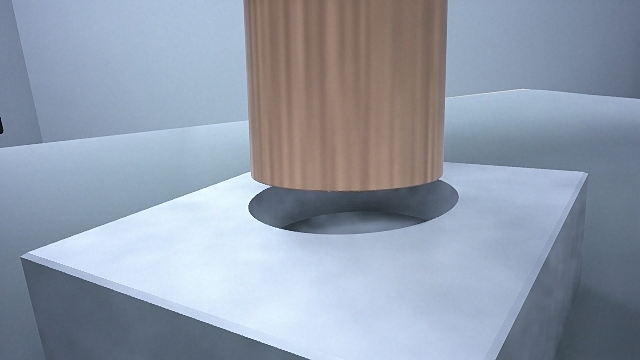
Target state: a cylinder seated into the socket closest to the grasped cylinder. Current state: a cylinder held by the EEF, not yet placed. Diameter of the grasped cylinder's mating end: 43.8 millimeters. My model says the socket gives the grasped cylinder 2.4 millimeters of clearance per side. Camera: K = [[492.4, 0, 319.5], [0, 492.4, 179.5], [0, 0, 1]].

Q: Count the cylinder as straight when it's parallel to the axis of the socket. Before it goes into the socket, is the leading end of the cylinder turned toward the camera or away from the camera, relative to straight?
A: toward
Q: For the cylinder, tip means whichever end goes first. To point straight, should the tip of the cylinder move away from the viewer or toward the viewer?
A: away
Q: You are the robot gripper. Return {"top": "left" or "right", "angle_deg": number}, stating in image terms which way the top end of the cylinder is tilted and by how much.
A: {"top": "right", "angle_deg": 2.8}
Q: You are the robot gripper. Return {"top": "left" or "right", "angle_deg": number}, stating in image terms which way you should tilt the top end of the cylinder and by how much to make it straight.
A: {"top": "left", "angle_deg": 2.8}
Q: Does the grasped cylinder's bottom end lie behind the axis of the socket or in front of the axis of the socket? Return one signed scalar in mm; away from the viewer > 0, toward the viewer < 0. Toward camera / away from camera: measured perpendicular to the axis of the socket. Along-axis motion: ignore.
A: 0
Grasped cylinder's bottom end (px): [346, 173]
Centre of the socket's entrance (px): [351, 195]
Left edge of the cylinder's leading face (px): [252, 174]
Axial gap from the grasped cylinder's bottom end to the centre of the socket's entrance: 6 mm
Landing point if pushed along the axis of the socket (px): [347, 196]
